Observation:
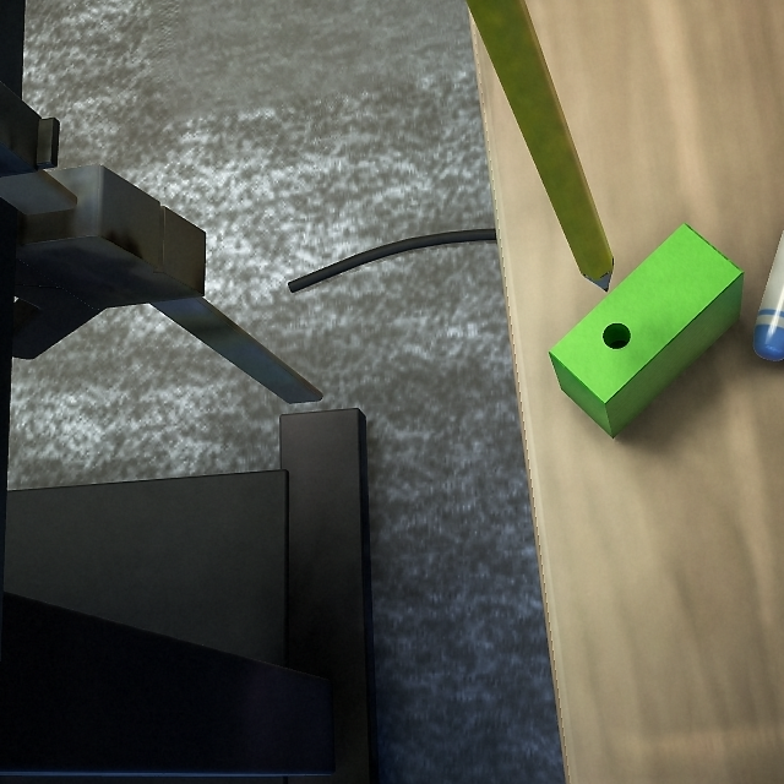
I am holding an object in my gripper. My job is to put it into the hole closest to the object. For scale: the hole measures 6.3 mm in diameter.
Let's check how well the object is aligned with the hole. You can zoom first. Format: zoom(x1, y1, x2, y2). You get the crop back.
zoom(550, 230, 720, 400)
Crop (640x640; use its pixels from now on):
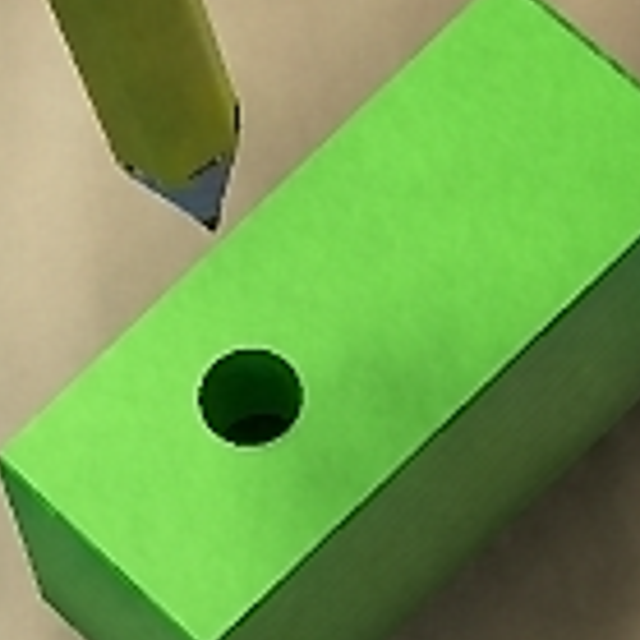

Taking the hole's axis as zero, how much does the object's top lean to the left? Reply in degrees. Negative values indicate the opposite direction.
+4

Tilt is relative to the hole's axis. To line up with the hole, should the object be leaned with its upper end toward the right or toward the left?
Its upper end should be leaned toward the right.

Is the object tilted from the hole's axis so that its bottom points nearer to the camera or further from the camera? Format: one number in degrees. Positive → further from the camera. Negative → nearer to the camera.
0

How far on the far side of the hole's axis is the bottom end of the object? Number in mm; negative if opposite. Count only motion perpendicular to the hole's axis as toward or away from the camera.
+5.8
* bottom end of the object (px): (213, 227)
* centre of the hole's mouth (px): (250, 397)
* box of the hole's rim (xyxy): [198, 348, 302, 446]
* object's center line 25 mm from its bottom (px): (152, 67)
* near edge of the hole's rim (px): (259, 445)
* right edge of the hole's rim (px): (302, 387)
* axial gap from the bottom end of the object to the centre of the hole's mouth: 14.2 mm
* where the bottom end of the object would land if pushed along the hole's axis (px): (228, 310)
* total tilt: 4 degrees
